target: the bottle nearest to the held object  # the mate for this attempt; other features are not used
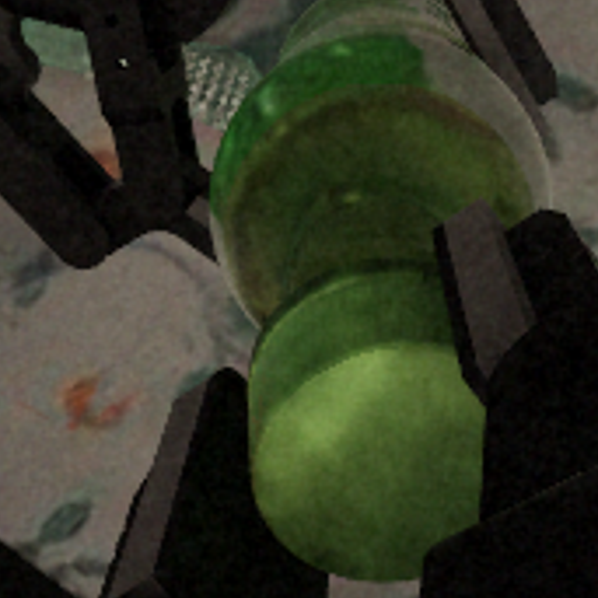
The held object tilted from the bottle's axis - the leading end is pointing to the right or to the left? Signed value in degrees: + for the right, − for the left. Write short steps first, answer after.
Leading end at (381, 372)
10 mm back along its center line: (391, 429)
If it were straight, that would be at (380, 414)
The difference has a component of 11.3 px to the right
At about 9.45 px/mm, that's 11.3 / 9.45 = 1.2 mm
Its rear end leans asin(1.2 / 10) = 7° that way, so its leading end points to the left
So: -7
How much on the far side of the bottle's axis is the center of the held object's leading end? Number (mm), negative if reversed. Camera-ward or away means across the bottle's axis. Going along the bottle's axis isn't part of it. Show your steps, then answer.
Leading end at (381, 372), bottle at (379, 329)
Gap along the axis ≈ 18.3 mm
Pushed straight on, it lands at (382, 311)
Its miss has a component of 18.7 px nearer to the camera
Scale that way ≈ 7.19 px/mm
Offset = 18.7 / 7.19 = 2.6 mm
So: -2.6
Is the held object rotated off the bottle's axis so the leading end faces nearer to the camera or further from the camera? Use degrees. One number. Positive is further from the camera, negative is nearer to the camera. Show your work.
If it were straight, the held object would be seen about 25° from end-on
It's seen about 36° from end-on
Its rear end leans 36 - 25 = 11° further from the camera, so its leading end points nearer to the camera
So: -11
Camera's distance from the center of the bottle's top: 14.7 cm
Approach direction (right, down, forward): [0.00, -0.17, 0.99]
